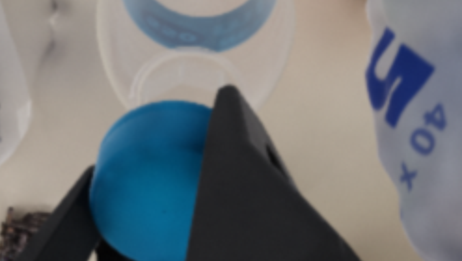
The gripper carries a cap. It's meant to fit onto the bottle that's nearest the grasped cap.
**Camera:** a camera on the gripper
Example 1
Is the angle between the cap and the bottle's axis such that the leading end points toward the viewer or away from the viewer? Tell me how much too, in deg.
toward, 6 degrees
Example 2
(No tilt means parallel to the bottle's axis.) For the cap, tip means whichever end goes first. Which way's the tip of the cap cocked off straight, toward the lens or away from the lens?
Toward
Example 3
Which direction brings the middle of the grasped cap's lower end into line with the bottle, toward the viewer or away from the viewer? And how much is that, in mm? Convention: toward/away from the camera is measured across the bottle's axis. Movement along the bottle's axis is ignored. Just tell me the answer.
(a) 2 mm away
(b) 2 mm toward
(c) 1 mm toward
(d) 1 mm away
a
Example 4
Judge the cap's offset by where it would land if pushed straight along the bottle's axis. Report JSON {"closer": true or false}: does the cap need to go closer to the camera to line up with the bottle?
{"closer": false}
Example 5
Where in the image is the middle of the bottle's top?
(188, 129)
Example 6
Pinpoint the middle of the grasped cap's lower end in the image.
(176, 164)
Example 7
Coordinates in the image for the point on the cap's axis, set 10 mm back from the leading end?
(173, 196)
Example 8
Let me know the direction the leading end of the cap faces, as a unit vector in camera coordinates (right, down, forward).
[0.01, -0.46, 0.89]
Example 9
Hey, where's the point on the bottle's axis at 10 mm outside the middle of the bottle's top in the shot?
(186, 151)
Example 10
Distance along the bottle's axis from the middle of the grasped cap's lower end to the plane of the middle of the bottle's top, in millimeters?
19 mm
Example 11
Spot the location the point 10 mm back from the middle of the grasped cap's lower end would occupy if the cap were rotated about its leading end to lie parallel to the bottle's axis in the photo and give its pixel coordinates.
(173, 191)
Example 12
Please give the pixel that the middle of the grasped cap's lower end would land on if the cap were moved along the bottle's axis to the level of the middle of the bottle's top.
(180, 120)
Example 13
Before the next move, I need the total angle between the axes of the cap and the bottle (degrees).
6 degrees
